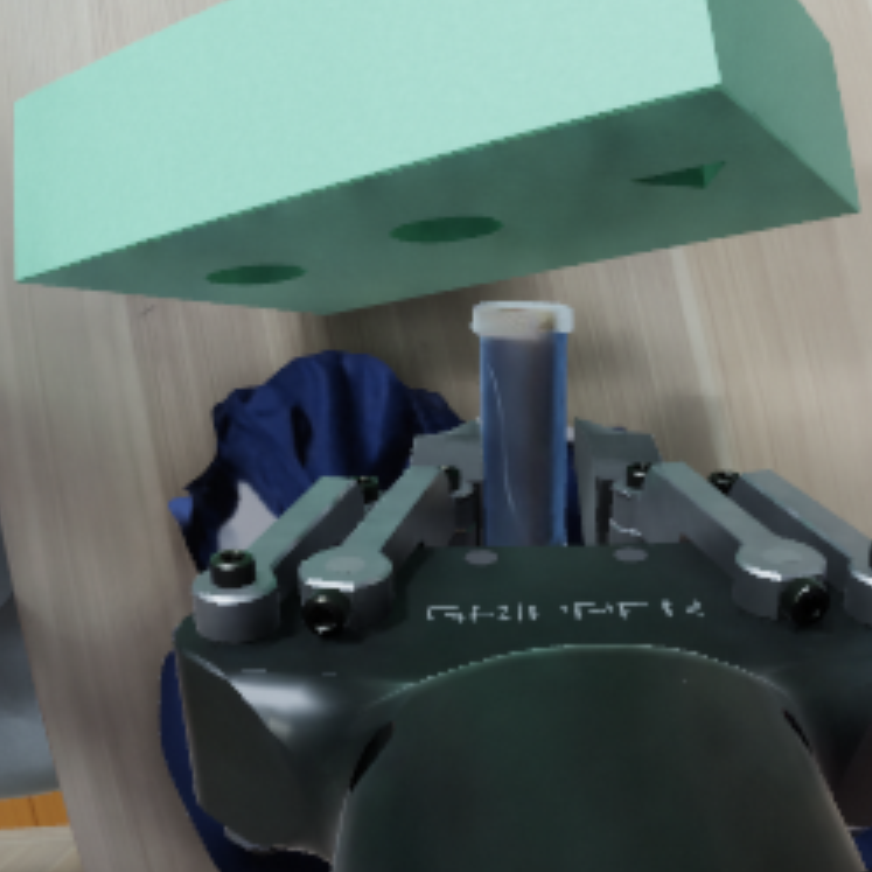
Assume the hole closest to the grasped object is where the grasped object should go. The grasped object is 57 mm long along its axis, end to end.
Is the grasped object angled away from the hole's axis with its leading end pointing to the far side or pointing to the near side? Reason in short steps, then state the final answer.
If it were straight, the grasped object would be seen about 82° from end-on
It's seen about 94° from end-on
Its back end leans 94 - 82 = 12° to the far side, so its leading end points to the near side
=> Near side
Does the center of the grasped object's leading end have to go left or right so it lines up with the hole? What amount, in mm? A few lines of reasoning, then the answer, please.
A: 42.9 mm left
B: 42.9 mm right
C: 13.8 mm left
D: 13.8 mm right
Leading end at (522, 304), hole at (446, 230)
Gap along the axis ≈ 16.3 mm
Pushed straight in, it lands at (513, 227)
Its miss has a component of 67.1 px right
Scale that way ≈ 4.85 px/mm
Offset = 67.1 / 4.85 = 13.8 mm
=> C
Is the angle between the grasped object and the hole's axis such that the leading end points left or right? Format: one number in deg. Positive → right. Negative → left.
7
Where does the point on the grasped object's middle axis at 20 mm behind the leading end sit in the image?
(520, 400)
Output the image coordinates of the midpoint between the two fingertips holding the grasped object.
(524, 425)
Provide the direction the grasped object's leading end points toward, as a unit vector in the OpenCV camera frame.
[0.01, -0.99, -0.11]
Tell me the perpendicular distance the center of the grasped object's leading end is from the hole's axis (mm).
14.6
